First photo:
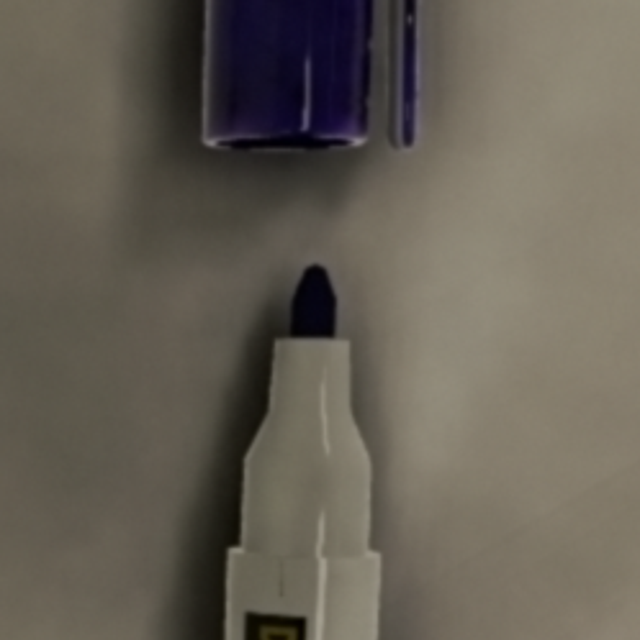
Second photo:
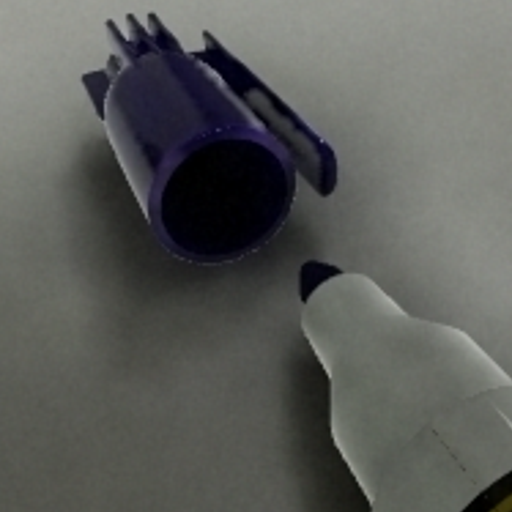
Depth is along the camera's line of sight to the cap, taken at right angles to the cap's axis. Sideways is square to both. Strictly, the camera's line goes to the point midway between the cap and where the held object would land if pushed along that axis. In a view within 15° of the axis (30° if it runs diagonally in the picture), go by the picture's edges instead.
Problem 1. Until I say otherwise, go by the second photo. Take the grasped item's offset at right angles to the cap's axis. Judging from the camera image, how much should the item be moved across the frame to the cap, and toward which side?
2.6 mm toward the left
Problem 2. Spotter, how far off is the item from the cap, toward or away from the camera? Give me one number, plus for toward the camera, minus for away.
-3.8 mm
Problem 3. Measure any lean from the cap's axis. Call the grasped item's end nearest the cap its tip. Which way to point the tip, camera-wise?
Toward the camera.
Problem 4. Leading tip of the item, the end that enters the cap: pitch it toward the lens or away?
Toward the lens
